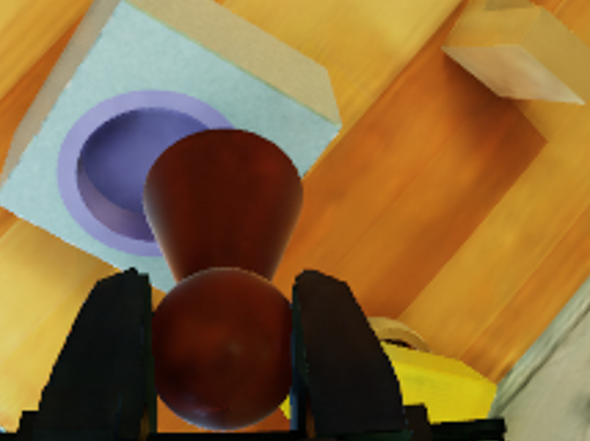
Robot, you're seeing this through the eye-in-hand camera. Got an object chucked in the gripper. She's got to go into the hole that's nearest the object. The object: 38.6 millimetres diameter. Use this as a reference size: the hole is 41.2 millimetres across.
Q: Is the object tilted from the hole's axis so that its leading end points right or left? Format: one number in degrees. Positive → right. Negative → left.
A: 1

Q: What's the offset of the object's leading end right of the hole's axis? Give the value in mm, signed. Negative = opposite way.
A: 17.6

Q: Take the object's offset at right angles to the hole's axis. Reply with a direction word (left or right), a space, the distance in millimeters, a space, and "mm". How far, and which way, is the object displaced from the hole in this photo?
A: right 17.6 mm

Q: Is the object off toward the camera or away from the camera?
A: toward the camera

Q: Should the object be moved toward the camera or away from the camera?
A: away from the camera
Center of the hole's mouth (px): (153, 177)
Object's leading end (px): (223, 196)
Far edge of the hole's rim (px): (153, 241)
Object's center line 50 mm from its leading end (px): (224, 328)
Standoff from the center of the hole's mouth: 21.9 mm
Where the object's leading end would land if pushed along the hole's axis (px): (221, 151)
